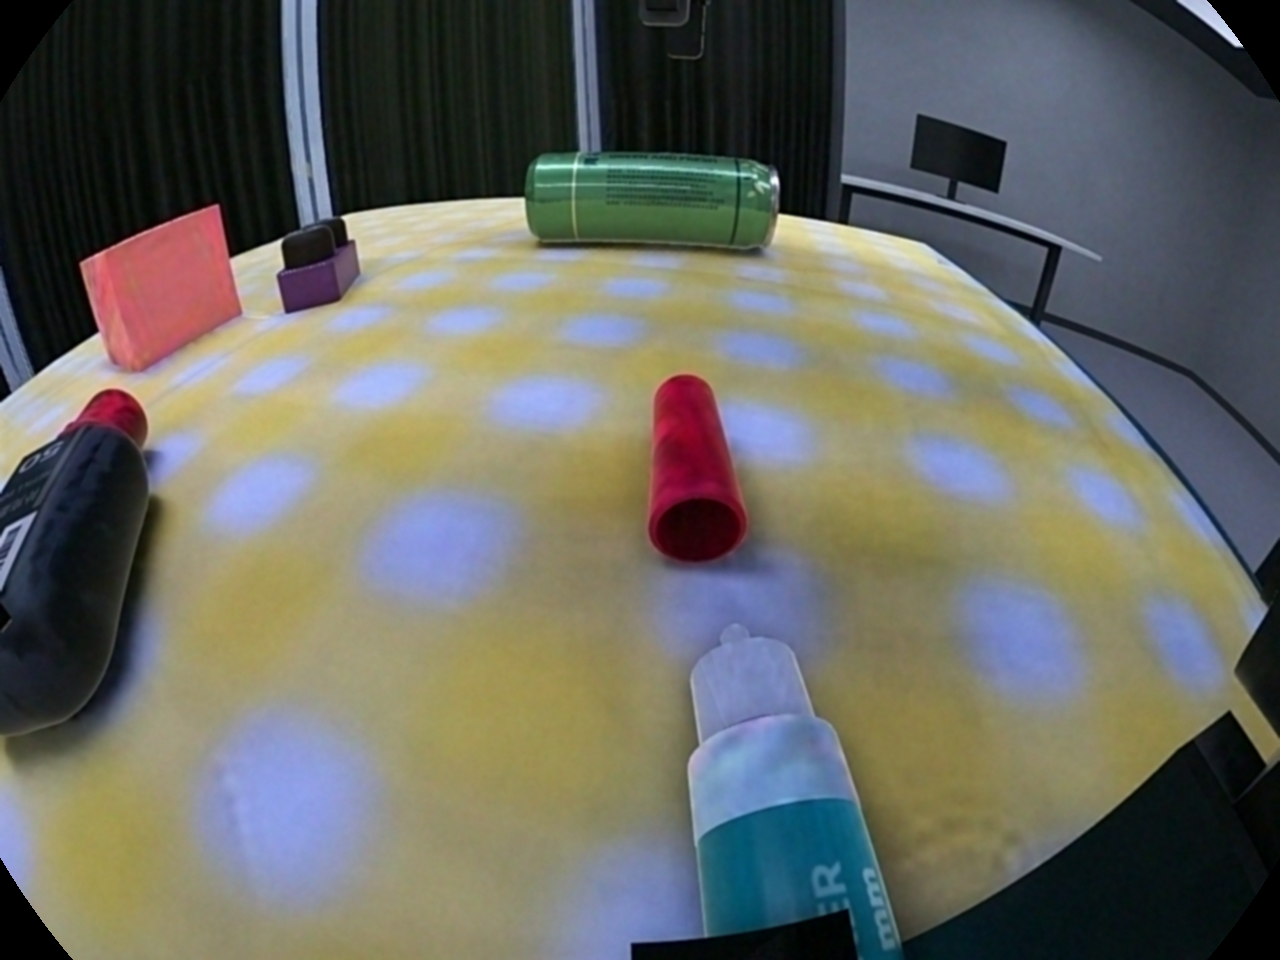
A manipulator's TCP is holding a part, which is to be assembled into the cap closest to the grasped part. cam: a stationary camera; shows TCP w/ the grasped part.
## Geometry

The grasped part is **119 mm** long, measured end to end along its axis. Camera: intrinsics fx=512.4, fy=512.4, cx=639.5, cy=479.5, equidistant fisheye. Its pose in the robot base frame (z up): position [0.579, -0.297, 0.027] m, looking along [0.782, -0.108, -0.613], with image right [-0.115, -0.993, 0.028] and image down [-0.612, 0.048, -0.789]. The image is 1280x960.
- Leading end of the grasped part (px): (732, 627)
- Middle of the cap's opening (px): (698, 530)
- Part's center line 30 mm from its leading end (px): (786, 857)
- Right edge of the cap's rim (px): (740, 524)
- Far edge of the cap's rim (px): (702, 559)
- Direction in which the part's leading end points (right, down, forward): [-0.05, -0.50, 0.86]
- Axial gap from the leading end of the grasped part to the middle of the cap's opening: 22.9 mm
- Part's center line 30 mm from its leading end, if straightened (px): (759, 869)
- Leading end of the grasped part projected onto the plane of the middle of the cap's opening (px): (715, 508)

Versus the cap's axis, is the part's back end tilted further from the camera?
No

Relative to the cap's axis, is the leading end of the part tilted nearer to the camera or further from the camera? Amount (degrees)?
Further, 7°

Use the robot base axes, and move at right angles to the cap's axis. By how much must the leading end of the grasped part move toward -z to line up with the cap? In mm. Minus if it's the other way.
+4.9

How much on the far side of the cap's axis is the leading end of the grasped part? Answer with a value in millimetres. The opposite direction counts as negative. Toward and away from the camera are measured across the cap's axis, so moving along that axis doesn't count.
-4.3

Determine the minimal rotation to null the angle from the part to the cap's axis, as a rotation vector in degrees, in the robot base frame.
[-1, -8, -3]

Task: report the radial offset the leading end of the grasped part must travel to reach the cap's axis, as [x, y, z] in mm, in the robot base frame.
[0.3, 2.2, -4.9]

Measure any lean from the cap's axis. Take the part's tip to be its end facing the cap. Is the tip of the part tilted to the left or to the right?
The tip is tilted to the left.

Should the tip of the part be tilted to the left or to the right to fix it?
The tip should be tilted to the right.
